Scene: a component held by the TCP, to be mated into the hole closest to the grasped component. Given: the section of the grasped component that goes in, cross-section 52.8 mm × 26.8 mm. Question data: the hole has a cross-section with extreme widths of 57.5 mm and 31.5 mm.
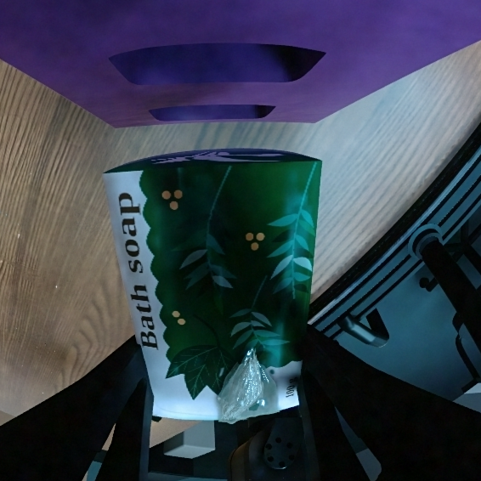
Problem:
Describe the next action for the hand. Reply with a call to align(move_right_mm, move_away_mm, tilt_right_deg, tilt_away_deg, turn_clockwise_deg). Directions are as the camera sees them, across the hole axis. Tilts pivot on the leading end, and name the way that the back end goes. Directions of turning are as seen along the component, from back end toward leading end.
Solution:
align(2.9, 6.3, -2, -10, 1)
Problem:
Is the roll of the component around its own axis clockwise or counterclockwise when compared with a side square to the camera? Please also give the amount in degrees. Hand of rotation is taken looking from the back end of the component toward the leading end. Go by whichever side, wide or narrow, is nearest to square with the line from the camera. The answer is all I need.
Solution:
0.1 deg counterclockwise
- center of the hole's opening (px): (216, 65)
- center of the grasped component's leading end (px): (208, 149)
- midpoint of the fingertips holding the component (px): (222, 347)
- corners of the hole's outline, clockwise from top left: (103, 52), (330, 49), (297, 84), (130, 87)
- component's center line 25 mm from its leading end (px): (214, 240)
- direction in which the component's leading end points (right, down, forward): [-0.07, -0.95, -0.30]
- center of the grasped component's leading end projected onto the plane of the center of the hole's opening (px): (205, 57)
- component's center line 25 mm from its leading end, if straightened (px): (211, 244)
